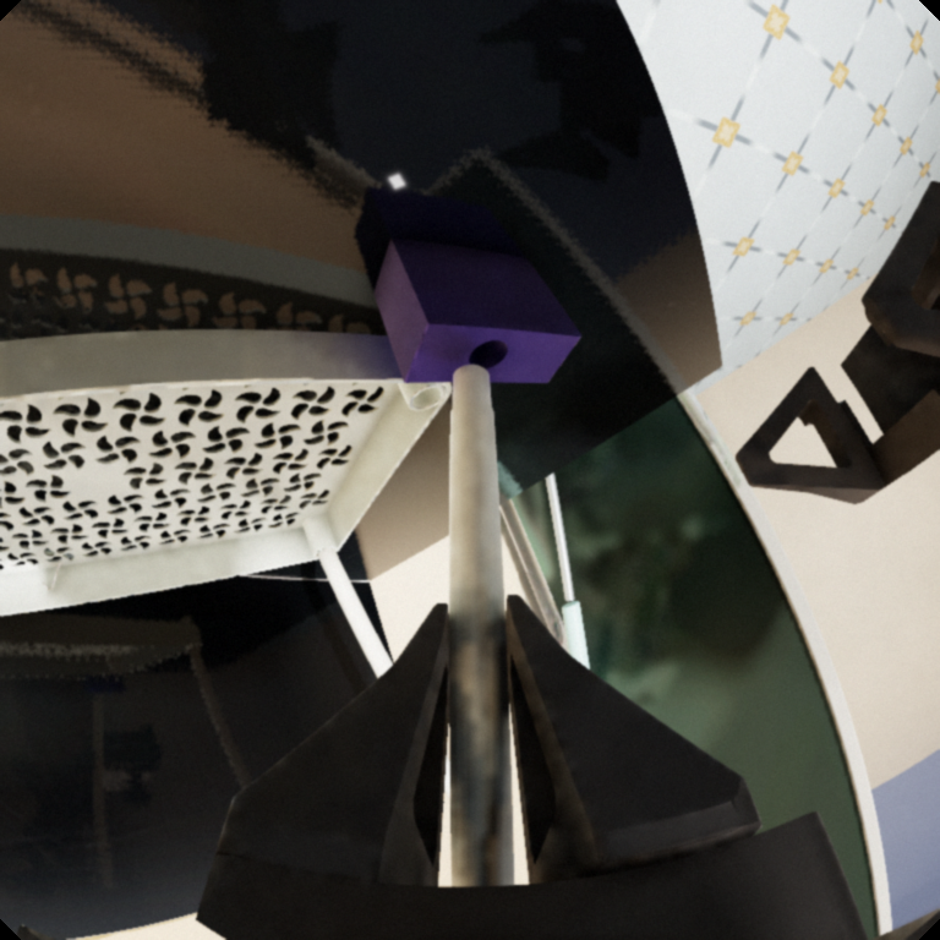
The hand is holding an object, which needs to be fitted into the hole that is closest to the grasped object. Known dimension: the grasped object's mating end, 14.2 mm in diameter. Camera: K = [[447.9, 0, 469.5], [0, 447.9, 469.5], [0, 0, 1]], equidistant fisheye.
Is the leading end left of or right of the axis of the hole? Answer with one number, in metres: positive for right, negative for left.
-0.0089

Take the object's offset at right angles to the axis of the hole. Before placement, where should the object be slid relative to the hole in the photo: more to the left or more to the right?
It should be slid more to the right.

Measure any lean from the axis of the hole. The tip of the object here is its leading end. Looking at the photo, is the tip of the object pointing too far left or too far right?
It's pointing too far right.

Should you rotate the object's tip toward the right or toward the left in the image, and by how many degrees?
Toward the left, 16°

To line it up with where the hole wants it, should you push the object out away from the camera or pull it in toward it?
Push out

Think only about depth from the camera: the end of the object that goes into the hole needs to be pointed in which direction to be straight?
Toward the camera

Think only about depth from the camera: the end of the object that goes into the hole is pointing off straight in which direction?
Away from the camera
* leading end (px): (471, 375)
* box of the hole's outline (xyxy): [469, 340, 507, 369]
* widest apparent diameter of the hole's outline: 41 px
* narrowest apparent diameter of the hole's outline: 25 px
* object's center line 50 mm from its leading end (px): (474, 503)
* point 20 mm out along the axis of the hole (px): (508, 395)
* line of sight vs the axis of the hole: 52 degrees
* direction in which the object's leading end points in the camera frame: [-0.02, -0.86, 0.52]
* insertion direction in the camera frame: [-0.33, -0.84, 0.43]

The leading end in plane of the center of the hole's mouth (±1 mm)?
no
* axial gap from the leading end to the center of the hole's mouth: 0.0098 m
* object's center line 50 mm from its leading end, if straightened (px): (527, 499)
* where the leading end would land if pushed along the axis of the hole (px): (462, 355)
